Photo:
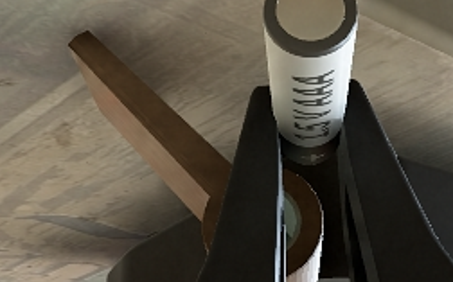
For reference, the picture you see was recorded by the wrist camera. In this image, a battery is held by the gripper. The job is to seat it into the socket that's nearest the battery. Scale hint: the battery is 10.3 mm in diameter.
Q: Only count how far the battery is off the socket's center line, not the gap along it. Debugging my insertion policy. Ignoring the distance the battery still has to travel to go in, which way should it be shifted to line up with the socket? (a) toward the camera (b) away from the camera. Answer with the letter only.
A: a
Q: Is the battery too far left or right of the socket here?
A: right
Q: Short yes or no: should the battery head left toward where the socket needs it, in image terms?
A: Yes
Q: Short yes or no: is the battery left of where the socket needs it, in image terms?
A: No
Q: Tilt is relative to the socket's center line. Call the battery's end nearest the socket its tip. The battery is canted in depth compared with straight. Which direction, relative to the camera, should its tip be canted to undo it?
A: Toward the camera
